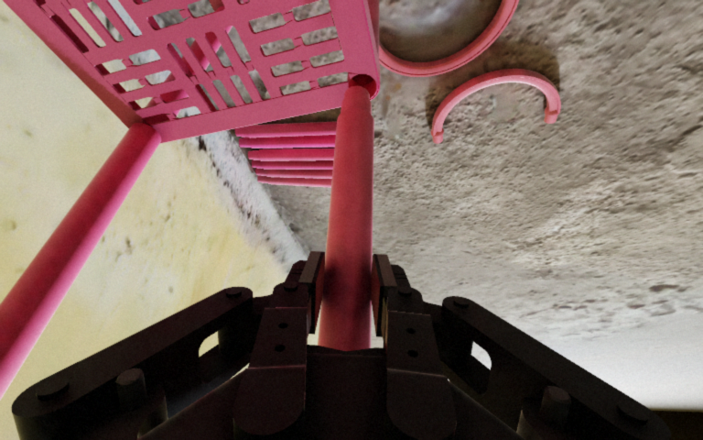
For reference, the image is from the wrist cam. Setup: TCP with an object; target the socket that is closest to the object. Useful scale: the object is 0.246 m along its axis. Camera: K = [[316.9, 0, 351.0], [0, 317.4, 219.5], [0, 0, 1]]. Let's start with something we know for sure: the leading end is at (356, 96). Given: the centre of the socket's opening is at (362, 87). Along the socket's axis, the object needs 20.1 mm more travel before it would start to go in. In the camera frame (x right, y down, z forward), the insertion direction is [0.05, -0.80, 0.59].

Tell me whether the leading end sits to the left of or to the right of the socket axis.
left
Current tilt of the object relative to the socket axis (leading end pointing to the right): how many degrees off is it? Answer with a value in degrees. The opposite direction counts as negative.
-0.9
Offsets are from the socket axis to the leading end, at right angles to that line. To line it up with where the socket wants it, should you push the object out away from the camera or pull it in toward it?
Push out
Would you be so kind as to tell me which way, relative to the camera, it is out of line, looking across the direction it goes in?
Toward the camera
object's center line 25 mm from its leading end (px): (355, 122)
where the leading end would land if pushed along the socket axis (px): (358, 80)
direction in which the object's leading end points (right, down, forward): [0.04, -0.88, 0.47]
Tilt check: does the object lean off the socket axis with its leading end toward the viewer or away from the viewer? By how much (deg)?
8.5° toward
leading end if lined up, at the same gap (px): (361, 103)
